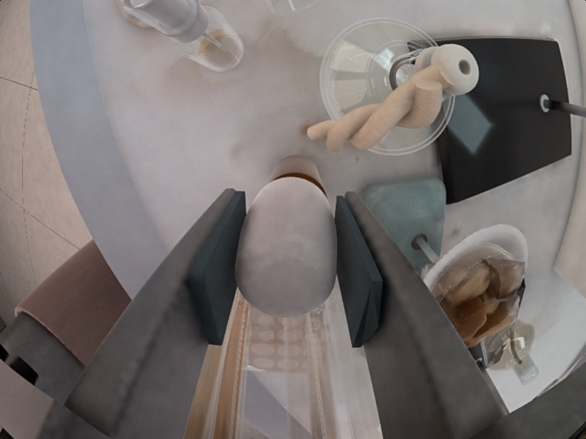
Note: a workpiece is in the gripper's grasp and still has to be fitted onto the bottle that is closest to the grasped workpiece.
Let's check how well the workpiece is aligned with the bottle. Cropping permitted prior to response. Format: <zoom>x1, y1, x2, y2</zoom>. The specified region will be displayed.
<zoom>160, 80, 420, 340</zoom>
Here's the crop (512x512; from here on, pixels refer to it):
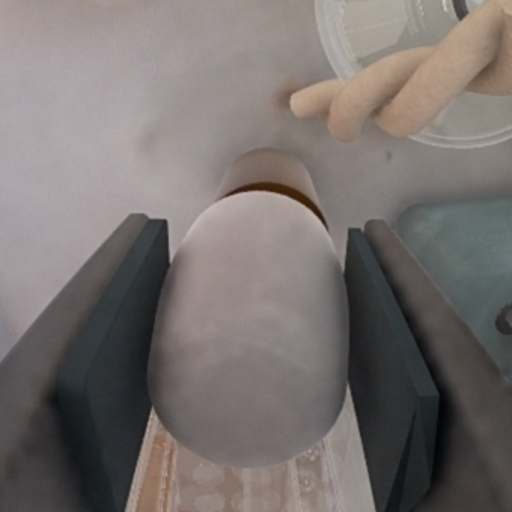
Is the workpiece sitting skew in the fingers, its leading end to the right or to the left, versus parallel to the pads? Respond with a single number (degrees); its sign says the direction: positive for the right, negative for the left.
+2
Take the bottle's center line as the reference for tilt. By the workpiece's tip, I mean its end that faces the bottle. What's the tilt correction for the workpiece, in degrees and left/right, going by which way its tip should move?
2° left
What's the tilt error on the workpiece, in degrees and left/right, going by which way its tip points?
2° right
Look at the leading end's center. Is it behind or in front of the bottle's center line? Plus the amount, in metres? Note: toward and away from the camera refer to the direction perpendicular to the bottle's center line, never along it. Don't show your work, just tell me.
0.006 m in front
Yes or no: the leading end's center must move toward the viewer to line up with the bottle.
no
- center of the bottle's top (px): (266, 249)
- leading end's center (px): (258, 265)
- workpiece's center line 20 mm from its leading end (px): (253, 314)
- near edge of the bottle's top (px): (266, 188)
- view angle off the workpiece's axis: 22 degrees
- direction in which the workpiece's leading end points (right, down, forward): [0.03, -0.39, 0.92]
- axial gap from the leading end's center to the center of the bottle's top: 0.024 m
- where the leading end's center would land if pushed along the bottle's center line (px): (259, 227)
